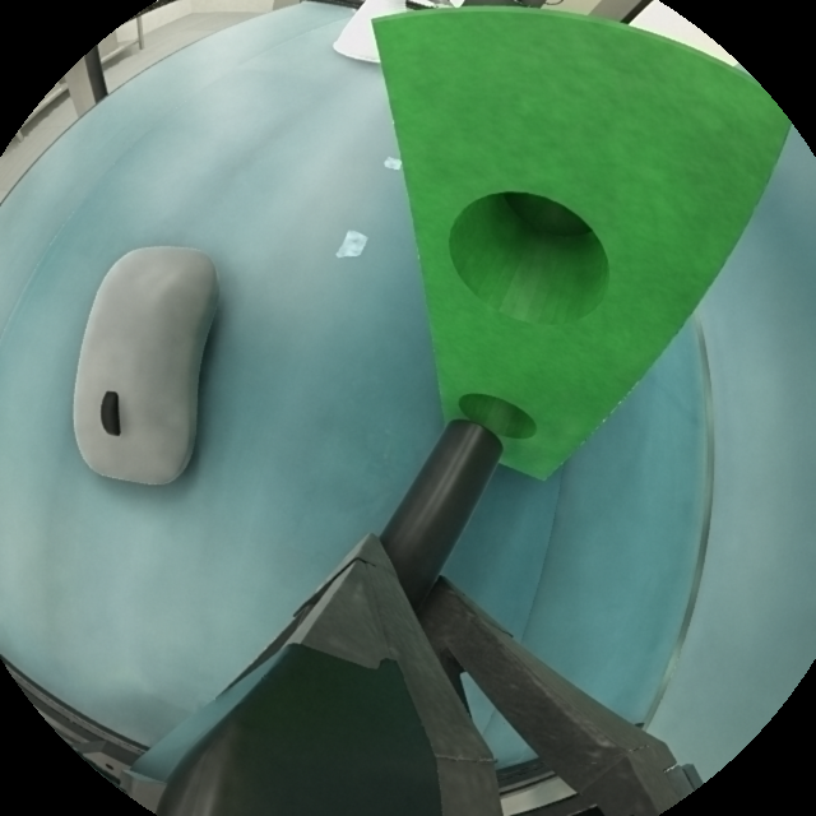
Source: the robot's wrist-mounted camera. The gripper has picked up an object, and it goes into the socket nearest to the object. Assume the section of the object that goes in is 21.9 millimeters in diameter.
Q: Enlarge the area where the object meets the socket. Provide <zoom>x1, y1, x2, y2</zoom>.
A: <zoom>340, 360, 630, 650</zoom>
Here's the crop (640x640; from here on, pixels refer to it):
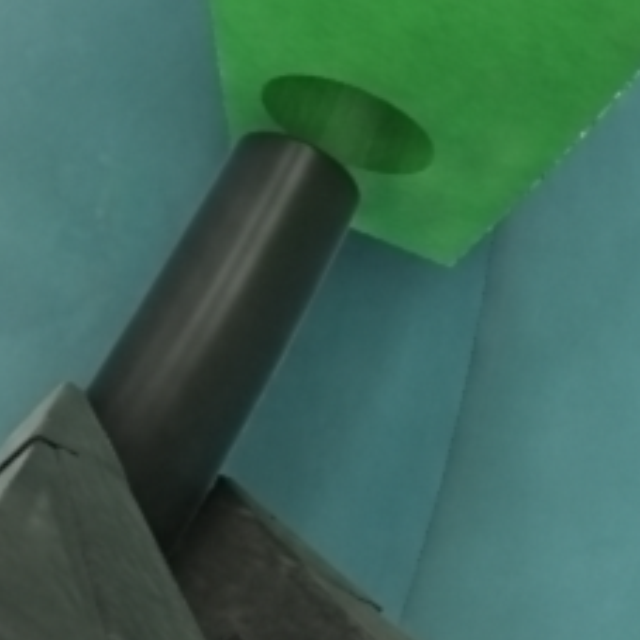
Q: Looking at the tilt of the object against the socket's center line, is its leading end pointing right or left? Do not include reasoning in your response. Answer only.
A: Right
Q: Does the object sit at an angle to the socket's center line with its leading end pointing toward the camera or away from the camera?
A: Away
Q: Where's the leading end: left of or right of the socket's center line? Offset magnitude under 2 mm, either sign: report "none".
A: Left
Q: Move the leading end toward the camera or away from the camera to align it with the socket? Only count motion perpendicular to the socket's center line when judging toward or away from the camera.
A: Toward
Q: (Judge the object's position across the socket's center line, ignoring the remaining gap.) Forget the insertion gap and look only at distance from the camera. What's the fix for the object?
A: Move it toward the camera.
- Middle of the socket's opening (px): [346, 128]
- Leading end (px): [298, 171]
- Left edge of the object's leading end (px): [236, 141]
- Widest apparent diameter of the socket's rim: 186 px
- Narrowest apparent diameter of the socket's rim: 75 px
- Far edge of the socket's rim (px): [331, 158]
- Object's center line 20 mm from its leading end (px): [240, 279]
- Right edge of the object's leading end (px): [360, 202]
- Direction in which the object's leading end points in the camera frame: [0.50, -0.76, 0.42]
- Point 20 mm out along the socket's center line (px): [293, 249]
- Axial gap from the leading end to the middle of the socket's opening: 6.1 mm
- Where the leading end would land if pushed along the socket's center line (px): [313, 139]
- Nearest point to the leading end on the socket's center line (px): [331, 163]
